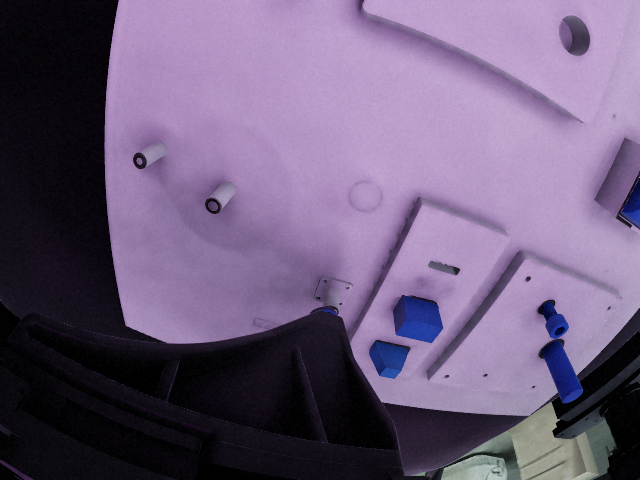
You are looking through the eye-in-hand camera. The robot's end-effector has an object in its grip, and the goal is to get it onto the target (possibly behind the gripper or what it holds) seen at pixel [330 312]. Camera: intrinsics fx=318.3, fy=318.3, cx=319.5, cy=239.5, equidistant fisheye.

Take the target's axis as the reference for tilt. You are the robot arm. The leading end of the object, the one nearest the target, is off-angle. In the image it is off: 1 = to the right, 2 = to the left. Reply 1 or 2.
2
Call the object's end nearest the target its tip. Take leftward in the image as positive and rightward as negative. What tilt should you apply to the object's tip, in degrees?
-10°
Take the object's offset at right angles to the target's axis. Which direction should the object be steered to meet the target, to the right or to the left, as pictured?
It should be steered to the right.
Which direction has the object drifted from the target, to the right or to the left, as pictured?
It has drifted to the left.
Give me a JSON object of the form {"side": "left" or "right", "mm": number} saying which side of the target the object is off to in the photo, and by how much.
{"side": "left", "mm": 3.4}
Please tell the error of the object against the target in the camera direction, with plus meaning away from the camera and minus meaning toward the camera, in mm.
-2.9 mm
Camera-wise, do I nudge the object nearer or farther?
farther
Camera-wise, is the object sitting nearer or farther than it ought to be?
nearer
